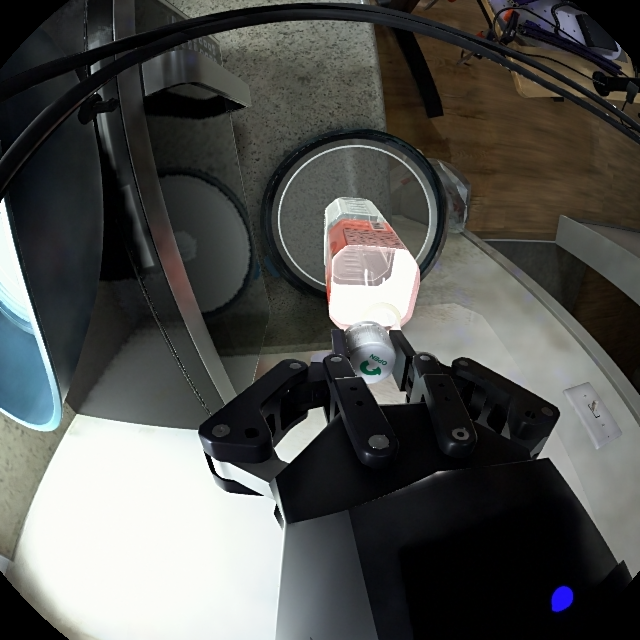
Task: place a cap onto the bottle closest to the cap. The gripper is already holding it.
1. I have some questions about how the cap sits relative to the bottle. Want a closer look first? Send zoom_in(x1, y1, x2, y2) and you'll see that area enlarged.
zoom_in(270, 260, 430, 420)
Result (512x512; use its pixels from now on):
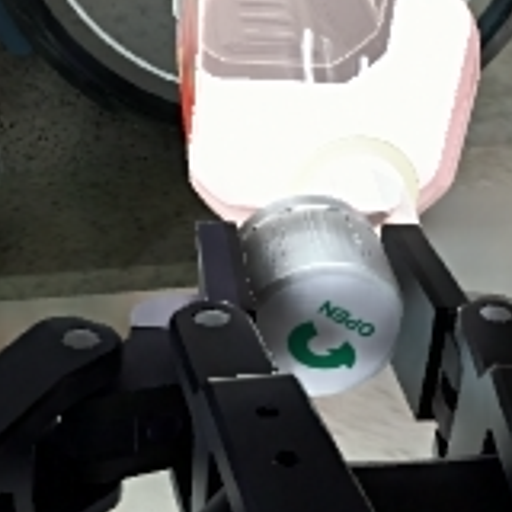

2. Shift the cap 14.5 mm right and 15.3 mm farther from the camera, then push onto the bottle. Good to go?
No. Tilt the cap's rear end 2.7 deg left and 5.9 deg farther from the camera, pivoting on its leading end. Then make that move, and guide it straight on.

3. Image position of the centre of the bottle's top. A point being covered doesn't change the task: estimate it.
[370, 252]

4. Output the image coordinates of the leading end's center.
[301, 263]

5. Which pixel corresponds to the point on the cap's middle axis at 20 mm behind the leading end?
[317, 325]

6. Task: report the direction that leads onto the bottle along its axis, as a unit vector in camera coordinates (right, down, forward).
[0.01, -0.57, 0.82]

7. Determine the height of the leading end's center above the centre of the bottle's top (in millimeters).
16.3 mm

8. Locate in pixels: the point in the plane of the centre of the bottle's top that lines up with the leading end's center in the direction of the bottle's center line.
[292, 213]
